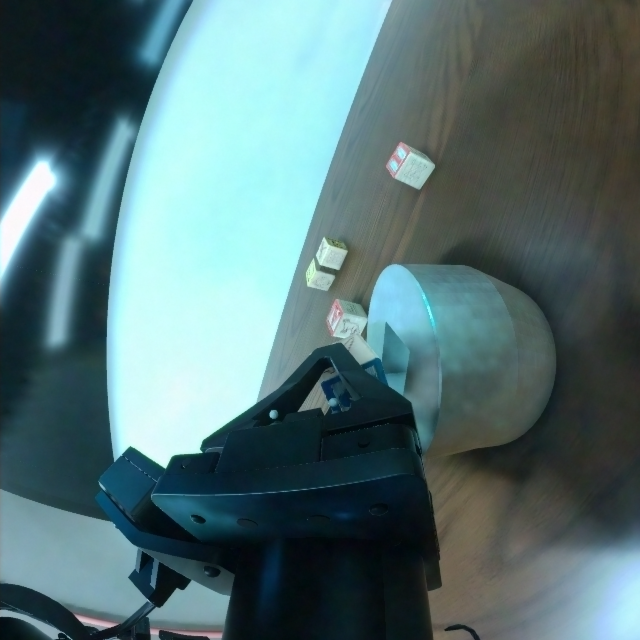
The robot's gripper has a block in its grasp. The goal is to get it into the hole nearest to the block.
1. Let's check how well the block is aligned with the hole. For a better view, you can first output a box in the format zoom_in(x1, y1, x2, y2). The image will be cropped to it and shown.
zoom_in(310, 300, 460, 450)
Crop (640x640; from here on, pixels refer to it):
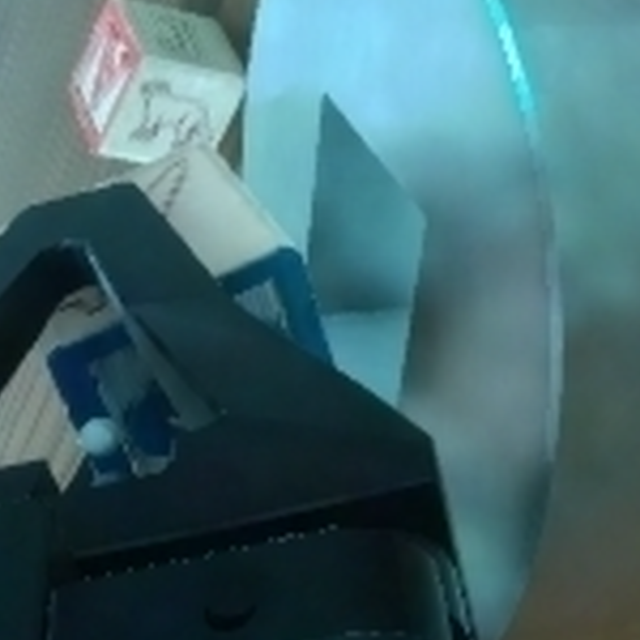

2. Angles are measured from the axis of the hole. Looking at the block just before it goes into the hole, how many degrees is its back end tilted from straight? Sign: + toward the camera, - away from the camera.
-7°

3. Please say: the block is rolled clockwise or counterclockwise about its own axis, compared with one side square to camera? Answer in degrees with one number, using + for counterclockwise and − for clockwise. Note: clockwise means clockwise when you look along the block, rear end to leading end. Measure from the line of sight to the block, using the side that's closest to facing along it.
-35

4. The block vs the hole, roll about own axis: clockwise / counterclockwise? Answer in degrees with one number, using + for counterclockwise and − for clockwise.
2

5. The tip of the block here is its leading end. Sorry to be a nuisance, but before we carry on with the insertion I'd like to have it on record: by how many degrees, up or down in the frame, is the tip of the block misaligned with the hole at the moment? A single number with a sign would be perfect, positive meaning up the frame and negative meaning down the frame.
+20°

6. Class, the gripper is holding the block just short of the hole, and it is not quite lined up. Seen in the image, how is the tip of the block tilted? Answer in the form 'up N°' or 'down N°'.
up 20°

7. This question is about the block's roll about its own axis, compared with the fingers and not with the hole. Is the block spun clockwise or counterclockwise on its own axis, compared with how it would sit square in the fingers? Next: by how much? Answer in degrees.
2 deg counterclockwise

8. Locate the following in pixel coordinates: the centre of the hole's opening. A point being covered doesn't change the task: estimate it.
[354, 275]

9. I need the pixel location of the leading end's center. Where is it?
[282, 283]

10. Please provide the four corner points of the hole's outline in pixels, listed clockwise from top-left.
[322, 89], [426, 217], [383, 474], [299, 319]

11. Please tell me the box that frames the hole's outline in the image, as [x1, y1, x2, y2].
[299, 89, 426, 474]

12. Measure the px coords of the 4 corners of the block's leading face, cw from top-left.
[209, 135], [299, 242], [358, 439], [269, 316]

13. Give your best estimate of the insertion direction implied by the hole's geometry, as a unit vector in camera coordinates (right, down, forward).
[0.99, -0.05, 0.13]

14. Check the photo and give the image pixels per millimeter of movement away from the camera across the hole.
2.7

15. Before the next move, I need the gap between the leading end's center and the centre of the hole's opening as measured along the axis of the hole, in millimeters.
9

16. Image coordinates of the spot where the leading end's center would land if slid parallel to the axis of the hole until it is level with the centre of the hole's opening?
[355, 277]

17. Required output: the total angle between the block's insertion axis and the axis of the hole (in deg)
21
